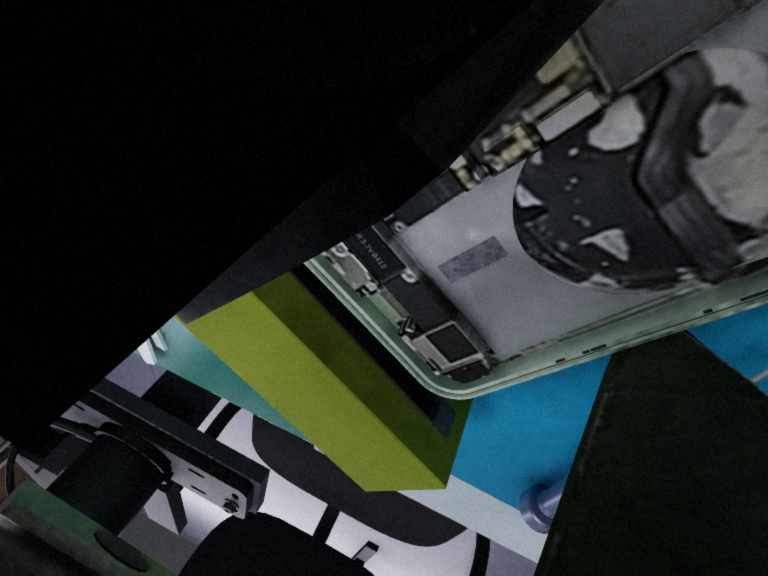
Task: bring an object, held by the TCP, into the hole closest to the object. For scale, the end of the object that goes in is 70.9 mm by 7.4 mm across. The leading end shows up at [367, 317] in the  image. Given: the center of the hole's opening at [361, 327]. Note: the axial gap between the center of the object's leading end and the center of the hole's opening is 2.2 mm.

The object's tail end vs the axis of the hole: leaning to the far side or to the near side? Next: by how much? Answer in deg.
far side, 6°
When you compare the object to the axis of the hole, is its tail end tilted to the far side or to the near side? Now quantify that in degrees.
far side, 6°
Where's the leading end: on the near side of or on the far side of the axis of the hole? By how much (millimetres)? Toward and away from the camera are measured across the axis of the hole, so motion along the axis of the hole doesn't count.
far side, 1.4 mm
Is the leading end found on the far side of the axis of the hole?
yes
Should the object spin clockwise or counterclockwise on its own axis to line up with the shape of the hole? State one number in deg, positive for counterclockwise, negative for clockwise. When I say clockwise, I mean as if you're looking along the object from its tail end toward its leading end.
-1
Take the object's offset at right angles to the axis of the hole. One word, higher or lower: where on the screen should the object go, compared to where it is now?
lower
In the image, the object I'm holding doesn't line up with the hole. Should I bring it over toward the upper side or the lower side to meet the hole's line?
lower
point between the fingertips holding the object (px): [601, 194]
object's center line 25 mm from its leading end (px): [438, 280]
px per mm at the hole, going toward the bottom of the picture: 3.6
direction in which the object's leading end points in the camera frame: [-0.72, 0.40, 0.57]
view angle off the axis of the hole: 44°
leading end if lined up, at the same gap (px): [366, 325]
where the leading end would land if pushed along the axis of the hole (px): [361, 320]
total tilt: 7°
